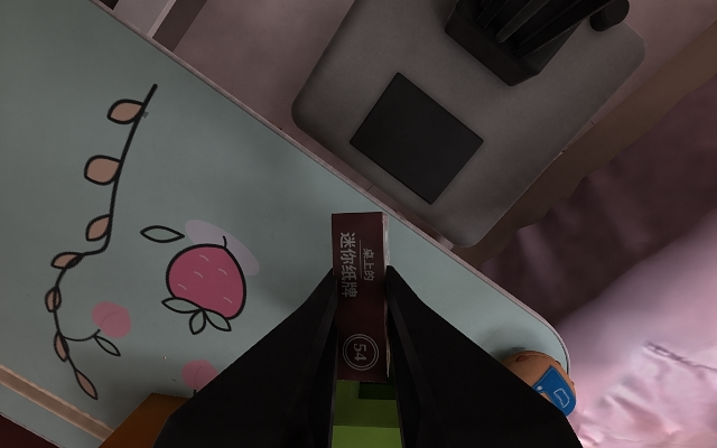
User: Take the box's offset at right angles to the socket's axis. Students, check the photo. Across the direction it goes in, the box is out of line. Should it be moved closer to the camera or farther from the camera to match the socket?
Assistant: Farther
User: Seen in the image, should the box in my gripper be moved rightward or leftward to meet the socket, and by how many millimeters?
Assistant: Rightward, 3 mm
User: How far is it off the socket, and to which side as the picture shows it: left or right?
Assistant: 3 mm to the left
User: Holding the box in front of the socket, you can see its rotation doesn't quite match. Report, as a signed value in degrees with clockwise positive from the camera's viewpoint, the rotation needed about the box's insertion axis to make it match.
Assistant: -3.8 degrees
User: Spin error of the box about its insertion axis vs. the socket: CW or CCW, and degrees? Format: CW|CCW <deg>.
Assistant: CW 3.8
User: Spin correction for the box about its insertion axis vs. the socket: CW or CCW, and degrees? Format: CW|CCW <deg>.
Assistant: CCW 3.8
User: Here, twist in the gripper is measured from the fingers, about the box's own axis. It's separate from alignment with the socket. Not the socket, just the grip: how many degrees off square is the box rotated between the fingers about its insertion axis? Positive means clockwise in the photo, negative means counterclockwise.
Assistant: 7.9°
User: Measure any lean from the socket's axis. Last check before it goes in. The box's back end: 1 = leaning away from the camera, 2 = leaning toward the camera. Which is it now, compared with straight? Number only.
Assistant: 1
